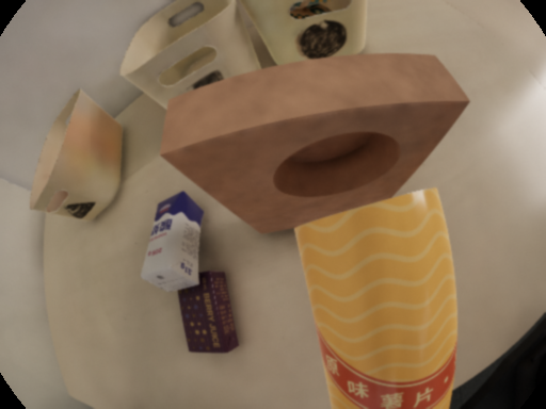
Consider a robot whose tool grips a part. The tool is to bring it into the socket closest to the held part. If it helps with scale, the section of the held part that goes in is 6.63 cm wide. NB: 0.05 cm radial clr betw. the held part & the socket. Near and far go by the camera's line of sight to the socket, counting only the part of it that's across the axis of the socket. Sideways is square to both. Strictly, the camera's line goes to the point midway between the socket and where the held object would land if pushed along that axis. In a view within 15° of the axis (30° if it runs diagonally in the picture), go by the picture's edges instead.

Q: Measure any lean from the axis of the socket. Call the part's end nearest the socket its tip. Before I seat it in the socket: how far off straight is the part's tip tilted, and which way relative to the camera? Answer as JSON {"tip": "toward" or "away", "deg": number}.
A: {"tip": "toward", "deg": 9}

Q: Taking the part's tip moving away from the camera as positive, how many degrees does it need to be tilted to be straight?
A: 9°

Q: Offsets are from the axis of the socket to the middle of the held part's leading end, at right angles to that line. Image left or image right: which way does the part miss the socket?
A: Image right

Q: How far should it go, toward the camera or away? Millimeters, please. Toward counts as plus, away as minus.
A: -6 mm

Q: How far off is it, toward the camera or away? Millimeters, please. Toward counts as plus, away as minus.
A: +6 mm

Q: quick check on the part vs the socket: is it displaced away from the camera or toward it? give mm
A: toward the camera, 6 mm
